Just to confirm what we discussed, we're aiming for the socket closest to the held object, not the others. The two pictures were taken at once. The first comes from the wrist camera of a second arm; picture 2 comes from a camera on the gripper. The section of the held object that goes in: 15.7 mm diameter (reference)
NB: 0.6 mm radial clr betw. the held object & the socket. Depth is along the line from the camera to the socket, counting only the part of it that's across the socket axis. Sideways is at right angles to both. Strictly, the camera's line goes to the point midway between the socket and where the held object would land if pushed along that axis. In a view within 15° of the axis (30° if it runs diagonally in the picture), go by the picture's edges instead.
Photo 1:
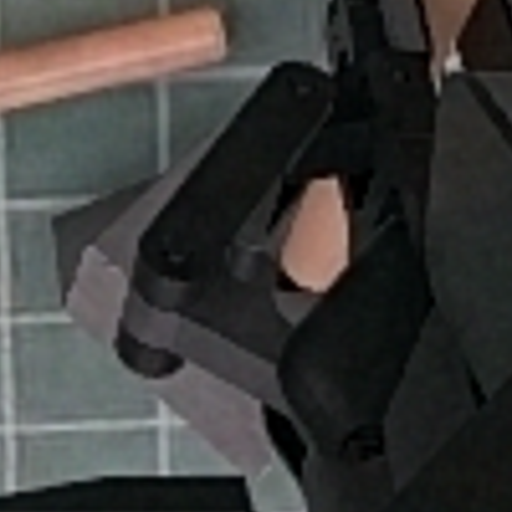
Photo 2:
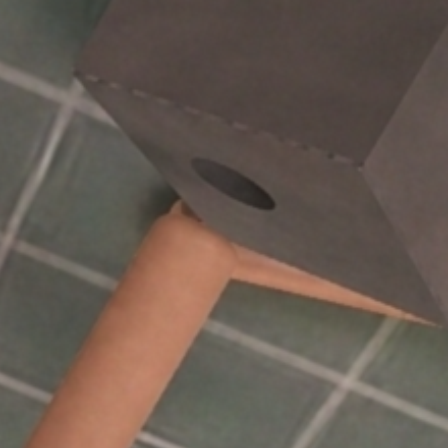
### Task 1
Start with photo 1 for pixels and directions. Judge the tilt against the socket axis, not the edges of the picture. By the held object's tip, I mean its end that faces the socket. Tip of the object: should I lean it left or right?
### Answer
Left.
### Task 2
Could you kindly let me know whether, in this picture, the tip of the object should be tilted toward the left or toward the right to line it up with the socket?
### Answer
The tip should be tilted toward the left.
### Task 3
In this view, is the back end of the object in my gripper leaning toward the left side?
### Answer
Yes
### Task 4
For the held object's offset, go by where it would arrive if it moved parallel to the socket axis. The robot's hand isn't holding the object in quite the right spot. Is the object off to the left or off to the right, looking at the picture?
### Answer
It's off to the right.
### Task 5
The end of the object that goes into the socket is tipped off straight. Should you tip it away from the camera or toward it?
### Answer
away
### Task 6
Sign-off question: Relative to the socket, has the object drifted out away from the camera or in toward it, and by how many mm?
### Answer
In toward the camera, 5 mm
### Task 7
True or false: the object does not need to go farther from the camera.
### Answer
False
